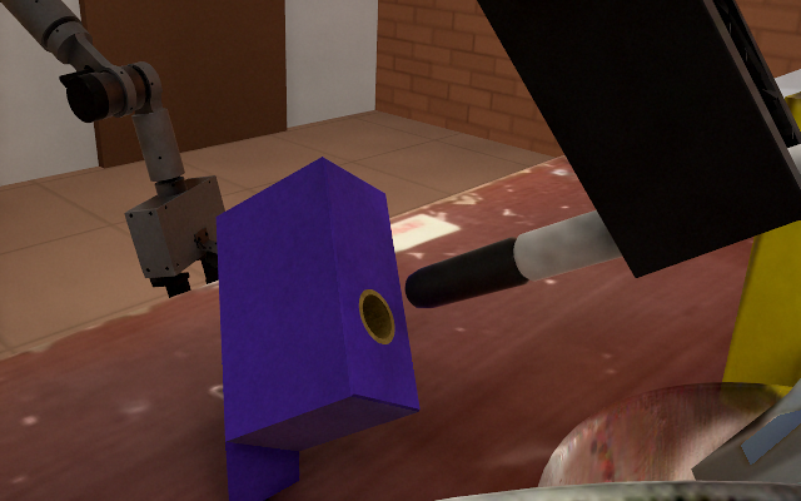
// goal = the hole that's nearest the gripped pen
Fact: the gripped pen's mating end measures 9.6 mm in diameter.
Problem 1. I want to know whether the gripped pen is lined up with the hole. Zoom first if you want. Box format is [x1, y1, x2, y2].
[320, 180, 580, 440]
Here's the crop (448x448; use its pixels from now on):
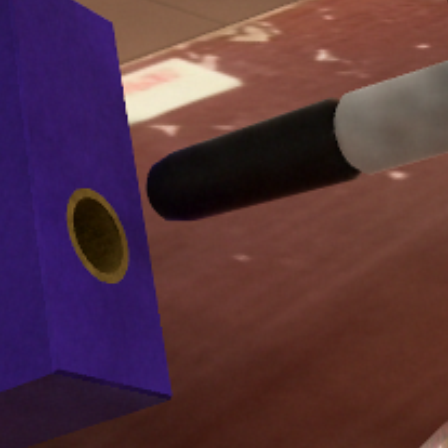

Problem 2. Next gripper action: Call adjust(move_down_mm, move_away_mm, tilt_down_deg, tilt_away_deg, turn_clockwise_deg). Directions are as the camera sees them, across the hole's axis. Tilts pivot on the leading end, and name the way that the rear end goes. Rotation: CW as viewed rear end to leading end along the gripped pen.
adjust(1.9, -2.7, -5, 6, 0)

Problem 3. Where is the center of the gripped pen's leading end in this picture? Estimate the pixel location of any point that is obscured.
(160, 193)

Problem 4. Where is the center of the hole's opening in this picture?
(98, 235)

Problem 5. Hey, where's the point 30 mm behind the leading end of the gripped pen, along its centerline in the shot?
(365, 131)

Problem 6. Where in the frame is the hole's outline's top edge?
(82, 197)

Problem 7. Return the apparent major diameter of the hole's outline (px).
81 px

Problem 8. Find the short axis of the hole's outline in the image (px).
42 px

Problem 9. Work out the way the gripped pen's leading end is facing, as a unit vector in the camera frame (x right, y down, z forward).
[-0.78, 0.27, 0.56]

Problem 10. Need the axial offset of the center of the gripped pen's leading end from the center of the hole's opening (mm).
9 mm

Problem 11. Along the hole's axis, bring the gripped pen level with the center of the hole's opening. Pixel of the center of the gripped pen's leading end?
(102, 217)

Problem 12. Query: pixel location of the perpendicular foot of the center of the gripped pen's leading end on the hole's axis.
(156, 211)

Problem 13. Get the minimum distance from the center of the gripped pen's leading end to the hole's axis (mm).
3 mm

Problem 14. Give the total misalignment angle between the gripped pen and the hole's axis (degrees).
8 deg
